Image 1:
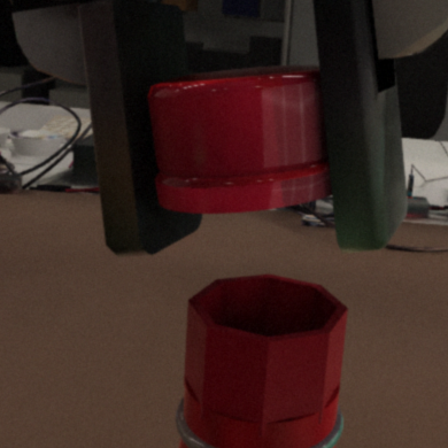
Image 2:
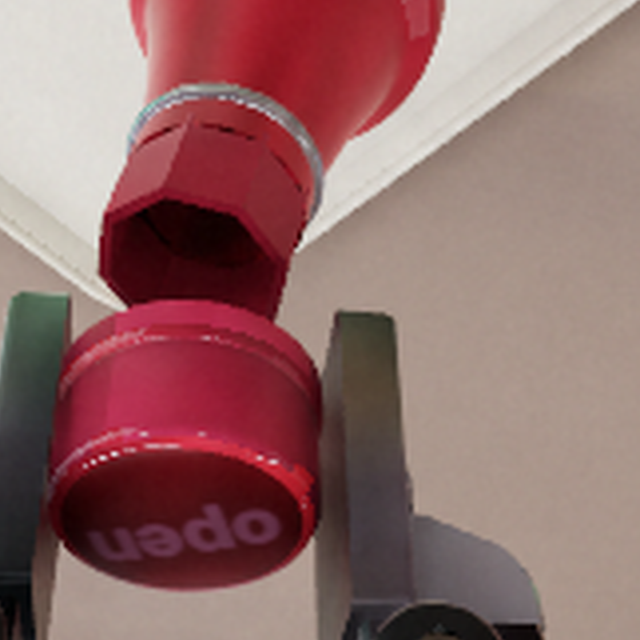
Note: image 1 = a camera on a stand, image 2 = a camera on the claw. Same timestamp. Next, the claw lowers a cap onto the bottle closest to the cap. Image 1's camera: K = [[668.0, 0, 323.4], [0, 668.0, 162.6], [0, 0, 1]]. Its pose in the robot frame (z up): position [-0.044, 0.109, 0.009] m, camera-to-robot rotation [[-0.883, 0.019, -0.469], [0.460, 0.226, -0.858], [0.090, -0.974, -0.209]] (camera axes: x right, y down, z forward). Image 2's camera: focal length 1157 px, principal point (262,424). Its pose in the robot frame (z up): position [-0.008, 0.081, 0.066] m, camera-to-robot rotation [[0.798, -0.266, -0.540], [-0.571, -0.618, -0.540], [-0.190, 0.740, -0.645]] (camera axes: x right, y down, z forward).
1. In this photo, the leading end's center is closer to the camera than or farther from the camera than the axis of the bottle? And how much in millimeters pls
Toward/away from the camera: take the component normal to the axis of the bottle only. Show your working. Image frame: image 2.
Image 2: leading end at (190,396), bottle at (190,270)
Image 1: leading end at (256,188), bottle at (268,304)
Let g be the gap along the axis, d the offset away from image 2's camera, and s the offset to the right in image 2
s ≈ 4.4 mm
In image 2 it looks 12.9 mm out along the axis: 0.69 g + 0.72 d - 0.02 s = 12.9
In image 1 it looks 16.9 mm out along the axis: 0.91 g + 0.37 d + 0.18 s = 16.9
Solving: g = 17.0 mm, d = 1.8 mm
=> Farther, 1.8 mm
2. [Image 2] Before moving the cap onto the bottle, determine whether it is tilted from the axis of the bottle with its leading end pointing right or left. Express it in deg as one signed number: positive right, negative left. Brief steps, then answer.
Leading end at (190,396)
10 mm back along its center line: (185,468)
If it were straight, that would be at (168,465)
The difference has a component of 17.2 px right
At about 9.56 px/mm, that's 17.2 / 9.56 = 1.8 mm
Its back end leans asin(1.8 / 10) = 10° that way, so its leading end points left
=> -10
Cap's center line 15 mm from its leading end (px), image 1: (245,89)
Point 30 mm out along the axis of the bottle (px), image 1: (284,108)
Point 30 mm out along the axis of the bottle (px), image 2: (123,465)
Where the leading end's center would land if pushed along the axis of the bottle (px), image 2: (222,292)
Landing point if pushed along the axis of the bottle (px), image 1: (249,293)
